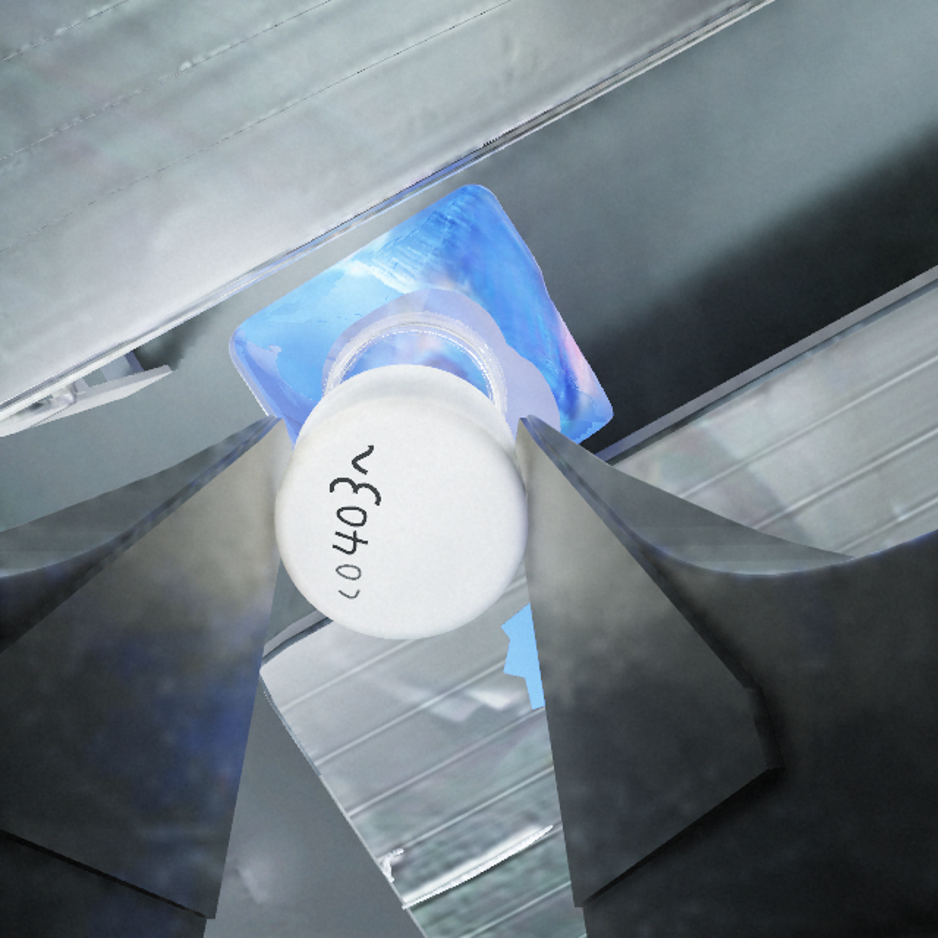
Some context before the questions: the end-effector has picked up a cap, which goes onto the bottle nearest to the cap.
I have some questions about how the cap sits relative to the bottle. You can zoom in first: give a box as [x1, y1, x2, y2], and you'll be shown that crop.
[140, 320, 570, 750]
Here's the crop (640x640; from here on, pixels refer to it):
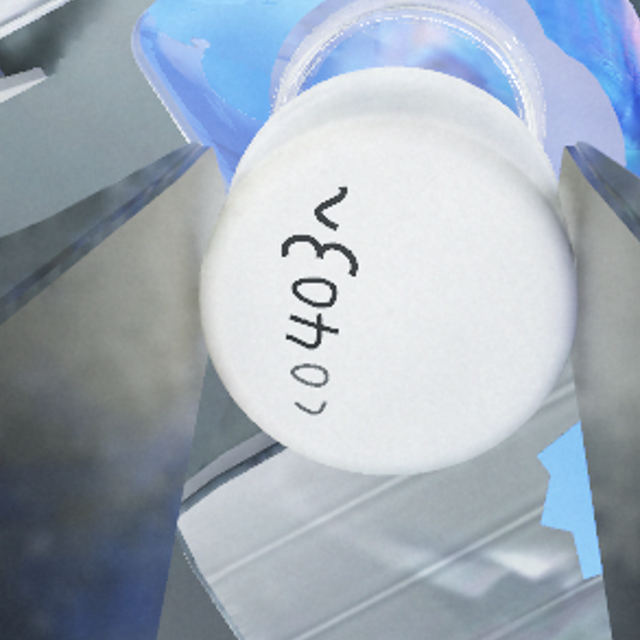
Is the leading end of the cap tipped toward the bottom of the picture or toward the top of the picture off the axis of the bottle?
Up
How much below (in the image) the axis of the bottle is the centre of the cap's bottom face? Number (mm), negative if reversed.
9.9
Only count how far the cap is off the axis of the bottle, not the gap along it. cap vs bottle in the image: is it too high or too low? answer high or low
low
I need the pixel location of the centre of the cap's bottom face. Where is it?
x=397, y=232
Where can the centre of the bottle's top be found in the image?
x=403, y=144
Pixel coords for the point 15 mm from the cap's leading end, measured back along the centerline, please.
x=393, y=274
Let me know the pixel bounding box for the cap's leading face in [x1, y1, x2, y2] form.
[227, 65, 564, 384]
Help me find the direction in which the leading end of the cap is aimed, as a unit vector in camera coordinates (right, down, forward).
[-0.05, -0.30, 0.95]
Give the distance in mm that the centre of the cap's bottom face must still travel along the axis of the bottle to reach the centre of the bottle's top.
Hard to tell when looking along the axis: probably 0 to 13 mm. A look from the side would settle it.
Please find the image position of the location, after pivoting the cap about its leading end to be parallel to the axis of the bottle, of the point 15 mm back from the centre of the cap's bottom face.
x=394, y=261
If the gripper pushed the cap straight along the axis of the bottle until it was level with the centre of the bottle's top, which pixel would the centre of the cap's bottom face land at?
x=397, y=221
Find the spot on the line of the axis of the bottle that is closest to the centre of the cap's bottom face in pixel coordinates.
x=402, y=151
